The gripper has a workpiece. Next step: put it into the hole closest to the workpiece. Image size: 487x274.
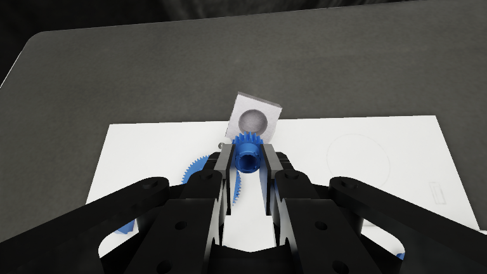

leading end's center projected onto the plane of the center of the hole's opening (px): (247, 132)
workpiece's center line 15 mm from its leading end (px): (247, 158)
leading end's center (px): (247, 146)

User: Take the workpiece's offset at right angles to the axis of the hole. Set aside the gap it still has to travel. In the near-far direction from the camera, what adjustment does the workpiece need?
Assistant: Move it nearer the camera.

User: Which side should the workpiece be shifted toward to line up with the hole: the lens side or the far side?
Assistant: the lens side
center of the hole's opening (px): (252, 123)
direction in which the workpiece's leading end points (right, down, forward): [0.01, -0.42, 0.91]

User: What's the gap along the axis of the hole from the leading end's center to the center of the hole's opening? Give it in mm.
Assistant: Hard to tell from this far: roughly 23 to 39 mm. A closer look would help.
